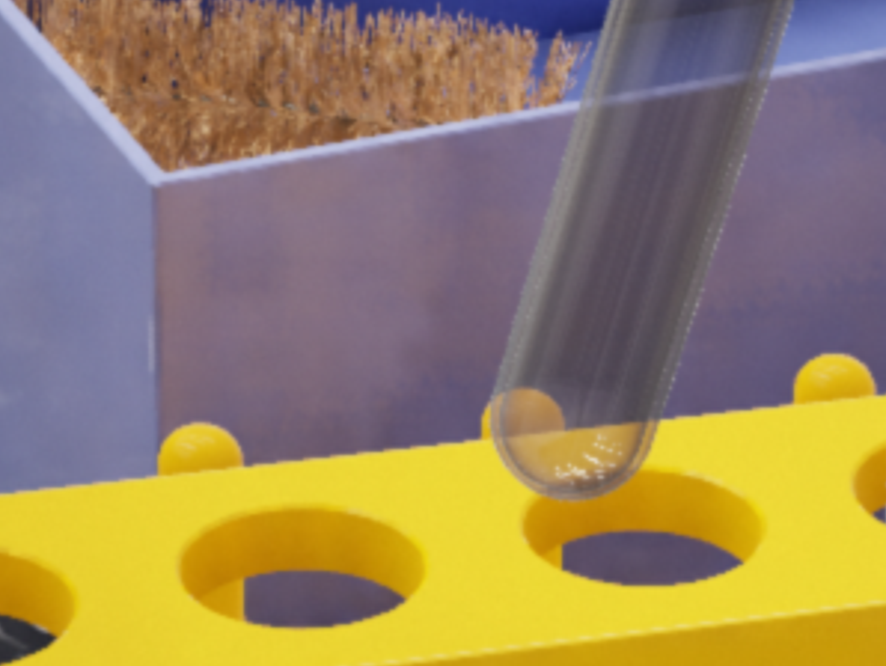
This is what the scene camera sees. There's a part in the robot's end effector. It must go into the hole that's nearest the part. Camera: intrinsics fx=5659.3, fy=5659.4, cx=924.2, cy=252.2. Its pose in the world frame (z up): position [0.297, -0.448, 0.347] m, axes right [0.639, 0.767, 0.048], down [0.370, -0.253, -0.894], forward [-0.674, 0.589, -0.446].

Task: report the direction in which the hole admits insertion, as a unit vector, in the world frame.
[0.00, 0.00, -1.00]
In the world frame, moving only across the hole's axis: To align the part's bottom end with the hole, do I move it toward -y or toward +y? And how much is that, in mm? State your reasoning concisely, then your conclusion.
Move to the right ≈ 8.4 mm, along [0.61, 0.79, 0.00]
Move further from the camera ≈ 3.3 mm, along [-0.79, 0.61, 0.00]
y: 8.4 × 0.79 + 3.3 × 0.61 = 8.6 mm
Final answer: +y, 8.6 mm
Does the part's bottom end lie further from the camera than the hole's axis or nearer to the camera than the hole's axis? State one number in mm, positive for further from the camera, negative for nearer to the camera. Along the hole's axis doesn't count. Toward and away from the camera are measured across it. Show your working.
Lower end at (552, 483), hole at (643, 524)
Gap along the axis ≈ 5.9 mm
Pushed straight in, it lands at (551, 539)
Its miss has a component of 17.5 px nearer to the camera
Scale that way ≈ 5.37 px/mm
Offset = 17.5 / 5.37 = 3.3 mm
Final answer: -3.3
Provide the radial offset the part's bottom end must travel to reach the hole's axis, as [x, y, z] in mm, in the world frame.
[2.5, 8.6, 0.0]
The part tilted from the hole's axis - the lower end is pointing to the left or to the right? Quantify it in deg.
left, 13 deg
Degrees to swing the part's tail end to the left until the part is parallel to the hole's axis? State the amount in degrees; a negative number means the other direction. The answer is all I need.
13
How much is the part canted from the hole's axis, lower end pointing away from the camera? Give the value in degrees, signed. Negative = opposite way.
6
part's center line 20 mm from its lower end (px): (608, 305)
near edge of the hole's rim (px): (642, 584)
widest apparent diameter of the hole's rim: 238 px
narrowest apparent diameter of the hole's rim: 117 px
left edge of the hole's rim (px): (522, 521)
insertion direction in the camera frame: [-0.05, 0.89, 0.45]
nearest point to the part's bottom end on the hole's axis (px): (644, 468)
